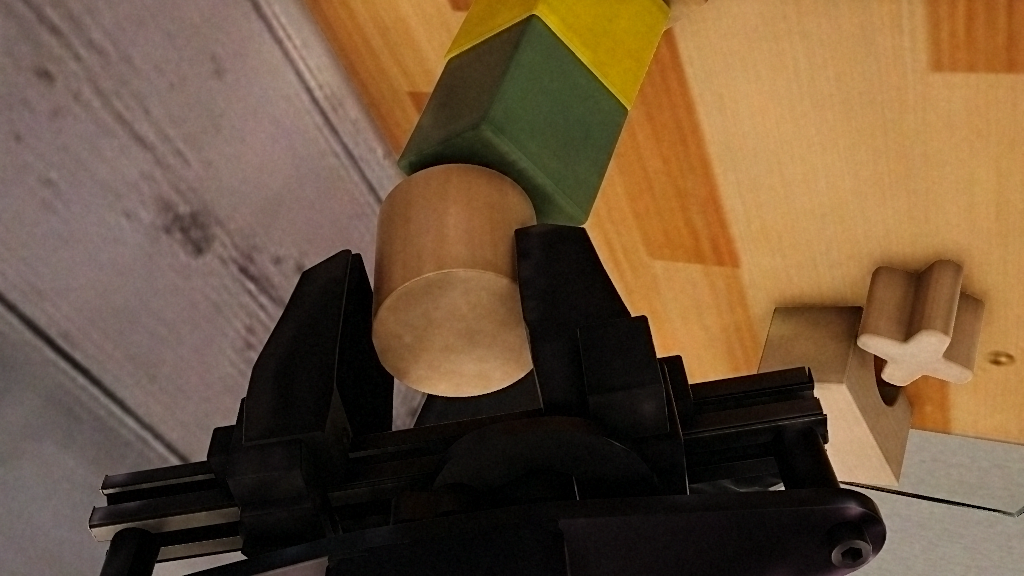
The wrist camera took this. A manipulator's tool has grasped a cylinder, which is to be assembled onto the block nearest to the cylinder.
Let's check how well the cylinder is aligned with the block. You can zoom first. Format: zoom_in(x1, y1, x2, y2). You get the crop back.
zoom_in(350, 60, 790, 500)
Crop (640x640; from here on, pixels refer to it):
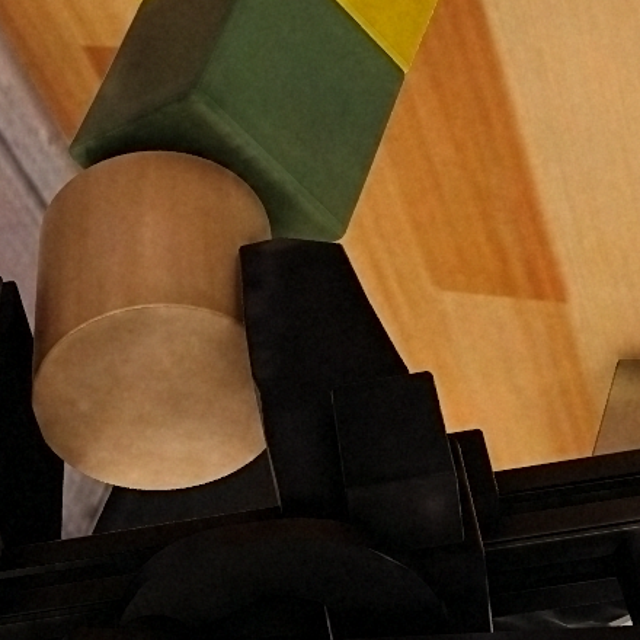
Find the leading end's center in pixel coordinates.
(155, 243)
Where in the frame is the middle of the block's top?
(200, 198)
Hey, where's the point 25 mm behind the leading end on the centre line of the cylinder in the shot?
(160, 383)
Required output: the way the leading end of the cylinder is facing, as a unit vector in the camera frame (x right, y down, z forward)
[-0.06, -0.66, 0.75]
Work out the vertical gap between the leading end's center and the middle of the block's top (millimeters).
8.0 mm
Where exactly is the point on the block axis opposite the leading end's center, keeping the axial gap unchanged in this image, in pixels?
(177, 248)
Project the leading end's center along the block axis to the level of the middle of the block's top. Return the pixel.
(178, 194)
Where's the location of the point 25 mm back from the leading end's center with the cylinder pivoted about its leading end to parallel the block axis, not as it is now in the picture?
(76, 411)
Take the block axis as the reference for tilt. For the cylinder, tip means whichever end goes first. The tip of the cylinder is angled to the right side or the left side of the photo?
It is angled to the left side.
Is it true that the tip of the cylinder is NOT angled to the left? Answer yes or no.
no
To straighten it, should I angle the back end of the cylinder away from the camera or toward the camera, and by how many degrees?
Away from the camera, 24 degrees
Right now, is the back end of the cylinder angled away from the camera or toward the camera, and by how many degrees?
Toward the camera, 24 degrees
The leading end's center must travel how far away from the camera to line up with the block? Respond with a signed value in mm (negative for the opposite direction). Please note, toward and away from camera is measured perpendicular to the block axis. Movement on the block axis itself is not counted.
-1.2
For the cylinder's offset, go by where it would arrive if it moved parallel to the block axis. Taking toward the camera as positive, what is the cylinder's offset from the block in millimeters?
-1.2 mm
